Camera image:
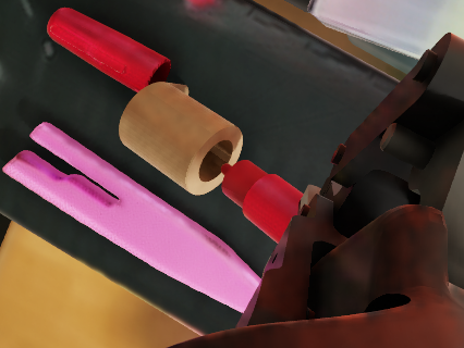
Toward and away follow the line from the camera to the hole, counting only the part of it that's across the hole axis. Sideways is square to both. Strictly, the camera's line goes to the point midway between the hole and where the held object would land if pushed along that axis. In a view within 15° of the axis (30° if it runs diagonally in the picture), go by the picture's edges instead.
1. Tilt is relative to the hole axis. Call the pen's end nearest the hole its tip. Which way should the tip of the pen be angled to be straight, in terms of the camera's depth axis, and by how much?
Toward the camera, 11°

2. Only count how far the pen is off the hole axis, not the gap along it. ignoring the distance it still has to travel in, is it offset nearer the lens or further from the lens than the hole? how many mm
further from the lens, 1.6 mm

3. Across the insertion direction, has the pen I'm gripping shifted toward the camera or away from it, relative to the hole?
It has shifted away from the camera.
